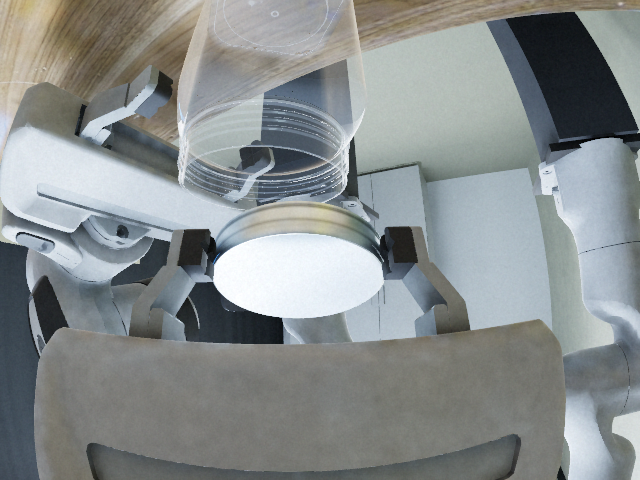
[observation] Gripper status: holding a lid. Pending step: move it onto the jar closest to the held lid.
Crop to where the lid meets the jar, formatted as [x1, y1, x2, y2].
[190, 70, 530, 410]
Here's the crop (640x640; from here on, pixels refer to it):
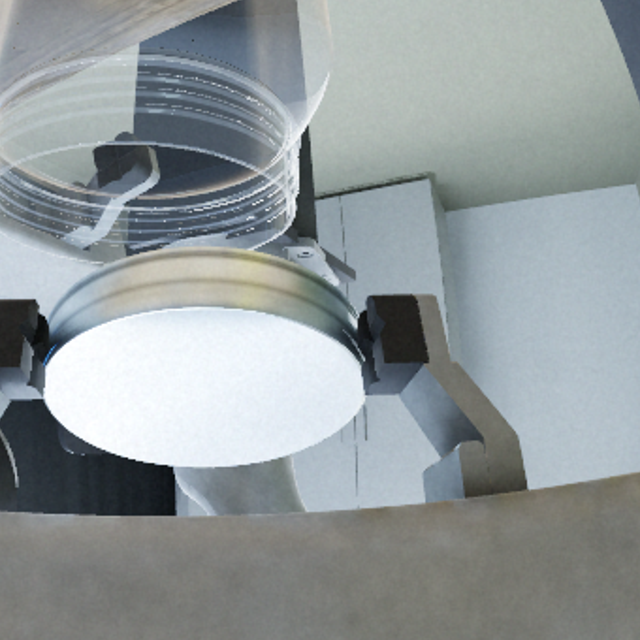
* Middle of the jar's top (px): (136, 219)
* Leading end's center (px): (203, 356)
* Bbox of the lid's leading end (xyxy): [45, 244, 362, 426]
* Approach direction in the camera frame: [-0.03, -0.98, 0.20]
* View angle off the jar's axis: 68.4°
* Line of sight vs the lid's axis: 56.8°
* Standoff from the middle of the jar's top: 30.0 mm
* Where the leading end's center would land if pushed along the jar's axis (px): (202, 247)

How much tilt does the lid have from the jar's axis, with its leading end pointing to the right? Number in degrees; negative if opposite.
2.1

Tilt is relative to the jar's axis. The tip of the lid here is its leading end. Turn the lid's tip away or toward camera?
toward

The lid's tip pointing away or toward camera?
away

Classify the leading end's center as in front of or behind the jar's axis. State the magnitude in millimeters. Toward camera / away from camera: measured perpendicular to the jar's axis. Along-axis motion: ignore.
Behind, 21.0 mm

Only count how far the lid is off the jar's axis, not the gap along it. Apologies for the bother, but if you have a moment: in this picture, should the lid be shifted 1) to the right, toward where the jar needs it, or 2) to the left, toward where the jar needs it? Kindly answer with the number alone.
2
